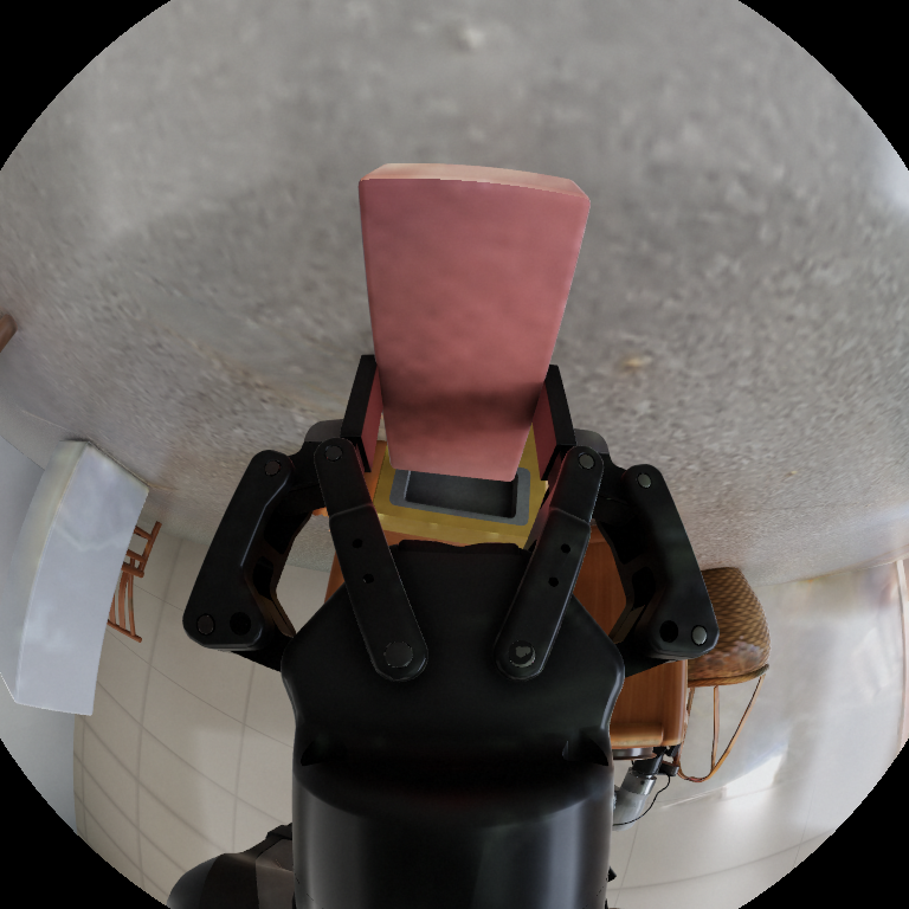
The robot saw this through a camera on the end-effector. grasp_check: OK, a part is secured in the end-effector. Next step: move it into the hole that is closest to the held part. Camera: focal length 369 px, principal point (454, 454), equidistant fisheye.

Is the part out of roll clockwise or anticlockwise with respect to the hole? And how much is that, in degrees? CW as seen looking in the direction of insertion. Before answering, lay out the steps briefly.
Across its leading end, its midline runs from (395, 449) to (513, 462)
Matched to the hole, that would run from (396, 448) to (513, 463)
So it's rolled about 1° anticlockwise
Answer: Anticlockwise, 1 deg
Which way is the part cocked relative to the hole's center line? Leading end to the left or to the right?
Right
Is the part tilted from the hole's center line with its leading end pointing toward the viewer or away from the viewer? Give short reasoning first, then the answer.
Leading end at (454, 456)
50 mm back along its center line: (460, 380)
If it were straight, that would be at (467, 392)
The difference has a component of 9.8 px away from the viewer
At about 1.94 px/mm, that's 9.8 / 1.94 = 5.1 mm
Its rear end leans asin(5.1 / 50) = 6° that way, so its leading end points toward the viewer
Answer: Toward
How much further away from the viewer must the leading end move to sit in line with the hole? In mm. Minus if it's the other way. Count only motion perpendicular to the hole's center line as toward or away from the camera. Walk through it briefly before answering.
Leading end at (454, 456), hole at (462, 486)
Gap along the axis ≈ 30.7 mm
Pushed straight in, it lands at (448, 482)
Its miss has a component of 0.1 px away from the viewer
Scale that way ≈ 1.58 px/mm
Offset = 0.1 / 1.58 = 0.1 mm
Answer: -0.1
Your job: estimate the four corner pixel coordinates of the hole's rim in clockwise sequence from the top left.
(412, 454), (518, 472), (515, 519), (402, 500)
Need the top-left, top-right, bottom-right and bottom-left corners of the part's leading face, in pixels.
(400, 430), (513, 442), (512, 483), (390, 470)
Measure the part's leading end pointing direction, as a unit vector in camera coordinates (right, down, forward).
[-0.05, 0.59, 0.80]
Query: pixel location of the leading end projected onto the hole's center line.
(470, 460)
